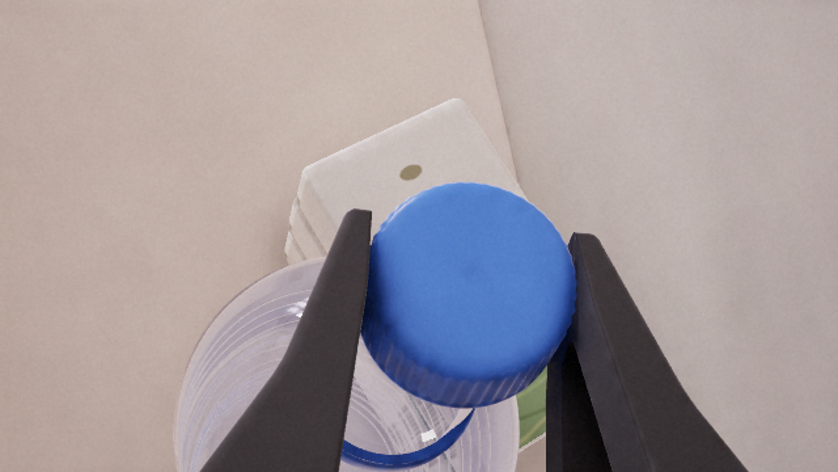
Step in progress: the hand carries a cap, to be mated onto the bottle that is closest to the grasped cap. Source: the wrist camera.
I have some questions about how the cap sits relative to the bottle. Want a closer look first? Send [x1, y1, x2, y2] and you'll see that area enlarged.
[280, 32, 720, 472]
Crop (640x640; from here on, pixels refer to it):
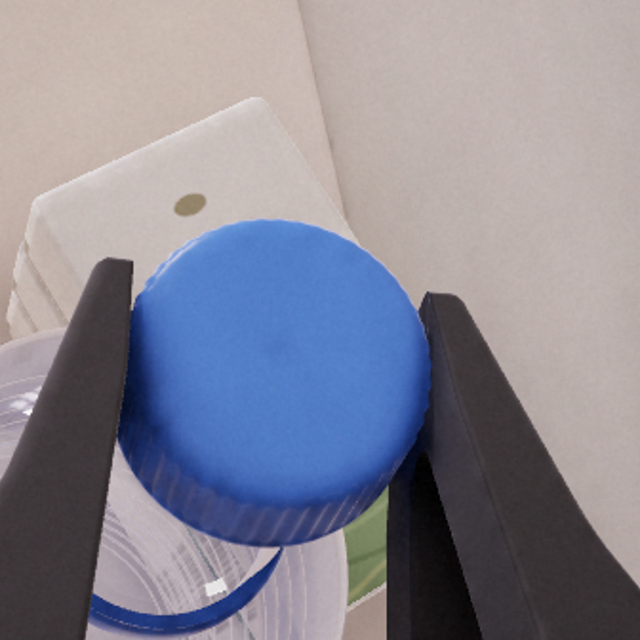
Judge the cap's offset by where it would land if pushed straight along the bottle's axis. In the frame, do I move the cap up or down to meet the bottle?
down
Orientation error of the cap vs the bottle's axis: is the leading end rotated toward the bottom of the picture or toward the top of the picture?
down
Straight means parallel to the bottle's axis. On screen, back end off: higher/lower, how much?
Higher, 3°
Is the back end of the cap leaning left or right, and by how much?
Left, 5°
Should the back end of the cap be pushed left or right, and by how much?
Right, 5°
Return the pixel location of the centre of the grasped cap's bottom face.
(260, 401)
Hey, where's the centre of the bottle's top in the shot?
(179, 468)
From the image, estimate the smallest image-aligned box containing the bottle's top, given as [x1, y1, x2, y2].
[52, 348, 301, 595]
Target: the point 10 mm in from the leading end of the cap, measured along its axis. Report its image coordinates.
(276, 364)
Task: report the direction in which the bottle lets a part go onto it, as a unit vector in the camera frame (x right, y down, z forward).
[-0.20, 0.36, 0.91]
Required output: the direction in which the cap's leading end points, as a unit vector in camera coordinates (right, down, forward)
[-0.12, 0.41, 0.91]
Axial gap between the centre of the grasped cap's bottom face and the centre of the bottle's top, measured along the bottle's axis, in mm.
5.8 mm
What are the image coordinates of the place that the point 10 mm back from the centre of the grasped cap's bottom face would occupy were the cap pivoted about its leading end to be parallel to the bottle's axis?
(286, 369)
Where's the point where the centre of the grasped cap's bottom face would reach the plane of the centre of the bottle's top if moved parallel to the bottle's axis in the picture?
(246, 417)
